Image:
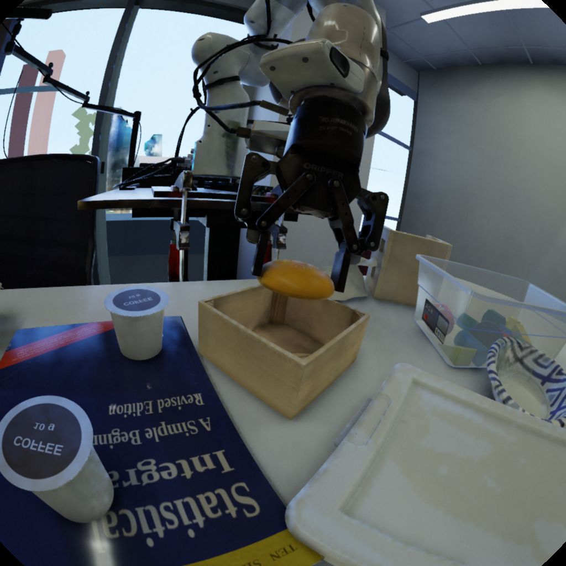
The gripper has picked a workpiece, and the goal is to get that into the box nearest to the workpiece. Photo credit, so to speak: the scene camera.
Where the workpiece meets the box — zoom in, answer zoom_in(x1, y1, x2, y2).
zoom_in(180, 230, 470, 520)
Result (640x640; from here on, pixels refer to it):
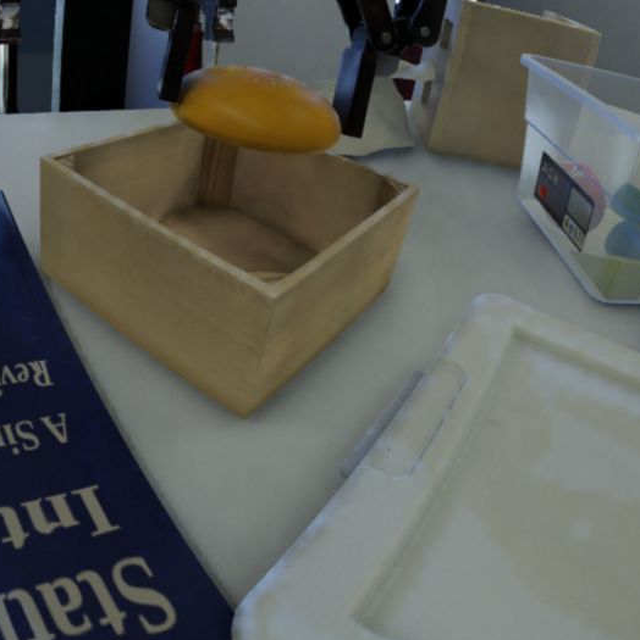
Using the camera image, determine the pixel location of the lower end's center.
[252, 123]
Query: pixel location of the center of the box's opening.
[240, 175]
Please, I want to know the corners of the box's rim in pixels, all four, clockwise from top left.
[52, 159], [222, 111], [410, 186], [273, 289]
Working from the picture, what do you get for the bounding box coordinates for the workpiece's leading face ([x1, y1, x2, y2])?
[168, 96, 335, 157]
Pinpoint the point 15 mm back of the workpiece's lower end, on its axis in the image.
[260, 90]
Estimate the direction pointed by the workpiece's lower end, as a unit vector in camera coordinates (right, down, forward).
[-0.20, 0.94, 0.28]
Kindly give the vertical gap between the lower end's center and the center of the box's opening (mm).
31.1
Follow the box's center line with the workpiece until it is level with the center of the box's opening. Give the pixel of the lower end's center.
[242, 188]
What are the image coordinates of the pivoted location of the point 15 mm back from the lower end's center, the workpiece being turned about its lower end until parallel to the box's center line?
[258, 90]
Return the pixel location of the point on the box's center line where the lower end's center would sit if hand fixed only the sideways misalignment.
[250, 113]
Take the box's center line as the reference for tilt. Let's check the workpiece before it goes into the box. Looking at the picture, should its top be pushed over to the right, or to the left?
Left
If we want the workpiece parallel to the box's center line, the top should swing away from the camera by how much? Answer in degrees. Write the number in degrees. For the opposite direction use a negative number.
-3
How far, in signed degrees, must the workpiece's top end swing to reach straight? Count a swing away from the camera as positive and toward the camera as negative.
-3°
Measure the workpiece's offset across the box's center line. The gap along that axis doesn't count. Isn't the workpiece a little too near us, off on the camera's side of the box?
Yes
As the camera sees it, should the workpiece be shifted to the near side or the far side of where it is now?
the far side
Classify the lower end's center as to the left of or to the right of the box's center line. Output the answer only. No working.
right
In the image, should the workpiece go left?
Yes
